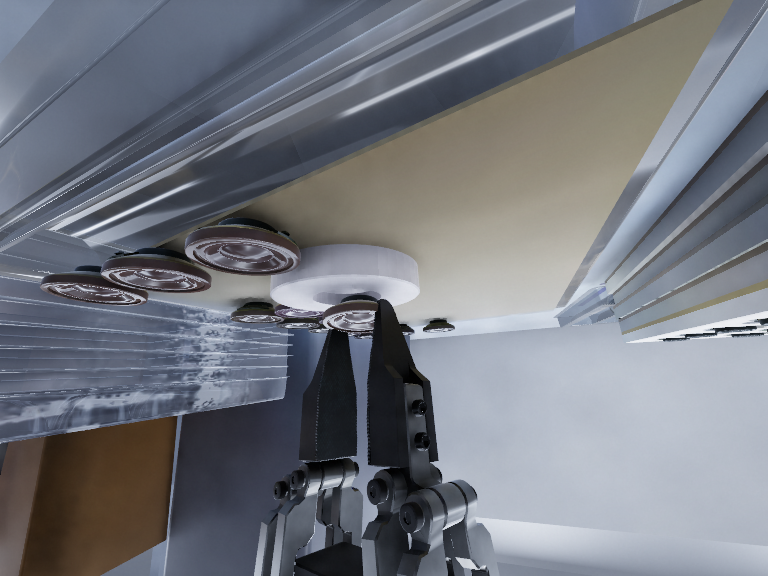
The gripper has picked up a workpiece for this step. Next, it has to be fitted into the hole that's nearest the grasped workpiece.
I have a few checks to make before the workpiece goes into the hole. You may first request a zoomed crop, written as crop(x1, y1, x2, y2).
crop(250, 200, 430, 380)
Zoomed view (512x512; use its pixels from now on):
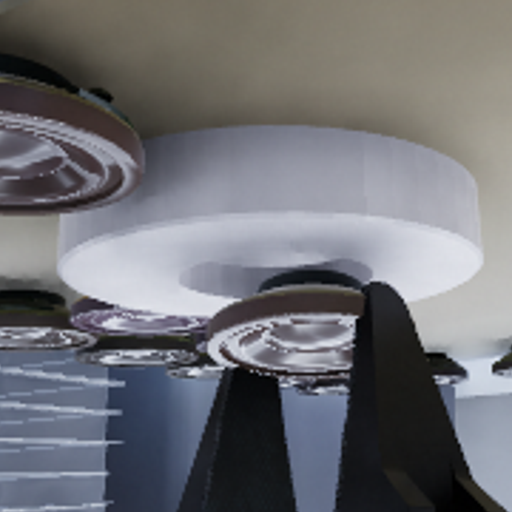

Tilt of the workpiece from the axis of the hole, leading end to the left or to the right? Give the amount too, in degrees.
right, 2°

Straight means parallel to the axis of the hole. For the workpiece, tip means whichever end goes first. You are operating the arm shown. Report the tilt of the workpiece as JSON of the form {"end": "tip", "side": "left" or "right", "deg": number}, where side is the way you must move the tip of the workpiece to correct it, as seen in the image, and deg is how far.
{"end": "tip", "side": "left", "deg": 2}

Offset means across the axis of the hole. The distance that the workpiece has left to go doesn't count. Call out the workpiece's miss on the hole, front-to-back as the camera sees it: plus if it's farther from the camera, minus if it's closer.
-6 mm

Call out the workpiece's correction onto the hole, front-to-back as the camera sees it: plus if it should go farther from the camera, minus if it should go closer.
+6 mm

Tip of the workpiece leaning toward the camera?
No
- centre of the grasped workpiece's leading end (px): (311, 288)
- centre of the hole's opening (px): (276, 279)
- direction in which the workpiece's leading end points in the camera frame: [-0.04, -0.91, 0.42]
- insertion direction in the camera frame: [-0.05, -0.96, 0.26]
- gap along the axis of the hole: 3 mm
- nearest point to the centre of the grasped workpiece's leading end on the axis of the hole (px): (277, 297)
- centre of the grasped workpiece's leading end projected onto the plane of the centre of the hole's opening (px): (311, 269)
